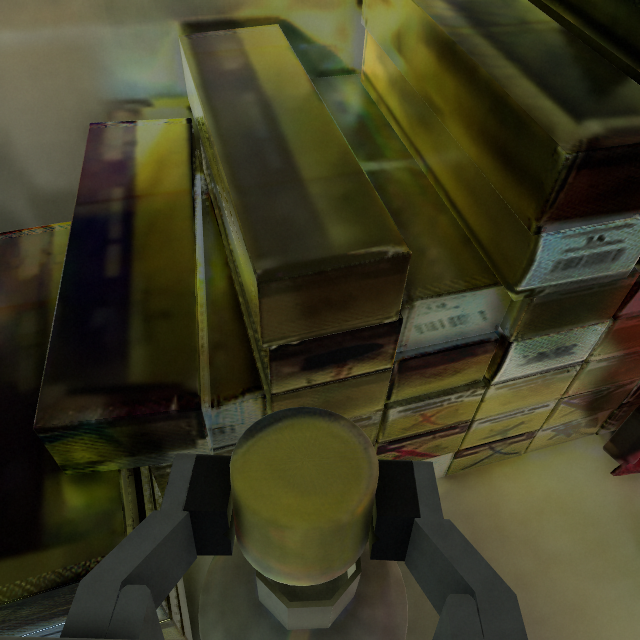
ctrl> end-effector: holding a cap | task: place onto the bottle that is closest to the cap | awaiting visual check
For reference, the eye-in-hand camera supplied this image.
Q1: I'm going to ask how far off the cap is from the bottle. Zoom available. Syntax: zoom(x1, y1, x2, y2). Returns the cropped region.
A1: zoom(230, 410, 450, 630)
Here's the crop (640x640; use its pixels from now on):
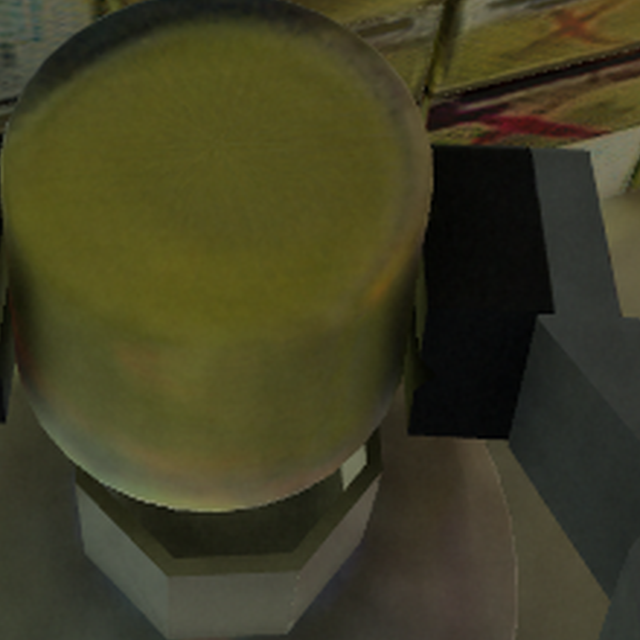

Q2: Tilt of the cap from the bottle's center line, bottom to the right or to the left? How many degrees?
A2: 1° right
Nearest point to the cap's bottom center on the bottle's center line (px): (229, 382)
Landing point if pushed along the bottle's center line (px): (209, 356)
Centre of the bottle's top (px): (227, 412)
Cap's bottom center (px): (211, 324)

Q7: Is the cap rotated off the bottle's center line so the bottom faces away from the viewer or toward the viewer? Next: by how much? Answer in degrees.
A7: 10° toward

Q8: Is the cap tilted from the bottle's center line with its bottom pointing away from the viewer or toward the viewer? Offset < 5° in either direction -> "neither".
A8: Toward

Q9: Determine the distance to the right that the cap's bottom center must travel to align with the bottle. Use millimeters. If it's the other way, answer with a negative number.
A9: 1.9

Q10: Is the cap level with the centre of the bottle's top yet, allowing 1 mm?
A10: No

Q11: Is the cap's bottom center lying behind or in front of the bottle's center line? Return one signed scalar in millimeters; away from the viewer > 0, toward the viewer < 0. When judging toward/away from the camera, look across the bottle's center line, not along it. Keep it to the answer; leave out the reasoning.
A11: 4.8
